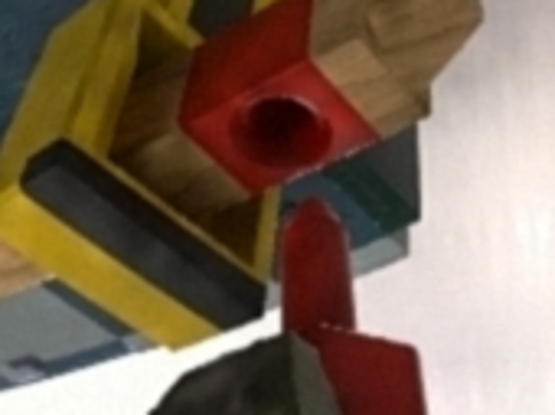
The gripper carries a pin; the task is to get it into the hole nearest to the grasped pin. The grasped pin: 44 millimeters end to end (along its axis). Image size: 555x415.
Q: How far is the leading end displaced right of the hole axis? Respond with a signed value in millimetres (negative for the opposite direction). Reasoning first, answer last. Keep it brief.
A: Leading end at (312, 206), hole at (279, 134)
Gap along the axis ≈ 14.5 mm
Pushed straight in, it lands at (320, 112)
Its miss has a component of 37.8 px right
Scale that way ≈ 8.42 px/mm
Offset = 37.8 / 8.42 = 4.5 mm
Answer: 4.5
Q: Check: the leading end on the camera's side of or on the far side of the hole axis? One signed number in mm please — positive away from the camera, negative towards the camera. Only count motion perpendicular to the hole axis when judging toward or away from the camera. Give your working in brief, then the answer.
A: Leading end at (312, 206), hole at (279, 134)
Gap along the axis ≈ 14.5 mm
Pushed straight in, it lands at (320, 112)
Its miss has a component of 25.8 px towards the camera
Scale that way ≈ 5.99 px/mm
Offset = 25.8 / 5.99 = 4.3 mm
Answer: -4.3
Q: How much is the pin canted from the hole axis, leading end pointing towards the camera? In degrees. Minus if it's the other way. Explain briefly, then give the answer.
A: If it were straight, the pin would be seen about 50° from end-on
It's seen about 45° from end-on
Its back end leans 50 - 45 = 5° towards the camera, so its leading end points away from the camera
Answer: -5
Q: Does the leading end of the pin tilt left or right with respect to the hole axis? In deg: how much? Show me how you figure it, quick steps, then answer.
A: Leading end at (312, 206)
20 mm back along its center line: (320, 361)
If it were straight, that would be at (297, 370)
The difference has a component of 21.6 px right
At about 11.13 px/mm, that's 21.6 / 11.13 = 1.9 mm
Its back end leans asin(1.9 / 20) = 5° that way, so its leading end points left
Answer: left, 5°
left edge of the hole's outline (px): (232, 128)
